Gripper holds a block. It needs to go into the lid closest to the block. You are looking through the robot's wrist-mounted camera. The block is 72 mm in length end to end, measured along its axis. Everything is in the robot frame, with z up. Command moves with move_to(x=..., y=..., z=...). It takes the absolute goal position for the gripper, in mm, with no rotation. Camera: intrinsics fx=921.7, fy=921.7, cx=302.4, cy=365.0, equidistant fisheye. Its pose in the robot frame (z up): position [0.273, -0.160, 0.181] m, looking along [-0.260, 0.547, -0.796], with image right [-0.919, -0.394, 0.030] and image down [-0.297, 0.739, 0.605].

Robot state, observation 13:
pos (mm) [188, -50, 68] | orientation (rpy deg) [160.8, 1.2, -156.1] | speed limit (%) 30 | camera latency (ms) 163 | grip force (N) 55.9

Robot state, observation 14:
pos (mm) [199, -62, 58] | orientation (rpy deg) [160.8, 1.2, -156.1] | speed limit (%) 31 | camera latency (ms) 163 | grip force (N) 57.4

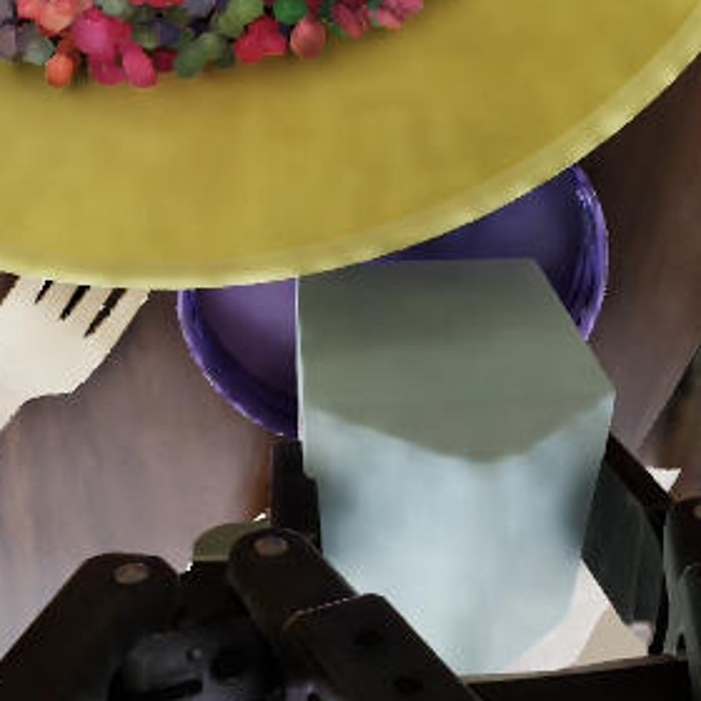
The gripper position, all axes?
[199, -62, 58]
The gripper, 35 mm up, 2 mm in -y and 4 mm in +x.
move_to(x=203, y=-64, z=93)
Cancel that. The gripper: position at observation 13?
[188, -50, 68]
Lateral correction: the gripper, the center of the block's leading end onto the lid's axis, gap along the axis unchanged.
move_to(x=209, y=-75, z=58)
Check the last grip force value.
57.4 N
